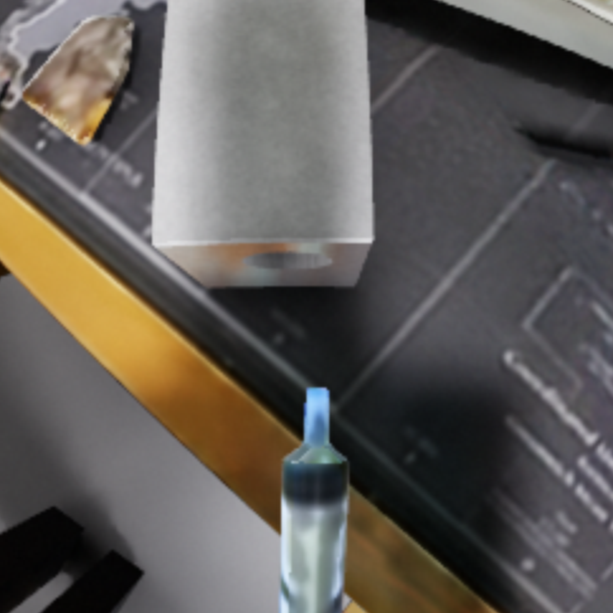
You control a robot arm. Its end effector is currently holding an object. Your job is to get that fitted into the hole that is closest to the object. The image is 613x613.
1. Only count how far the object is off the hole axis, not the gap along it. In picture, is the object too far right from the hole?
Yes

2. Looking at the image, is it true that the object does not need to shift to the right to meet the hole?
Yes

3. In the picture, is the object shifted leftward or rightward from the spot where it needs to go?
It's shifted rightward.
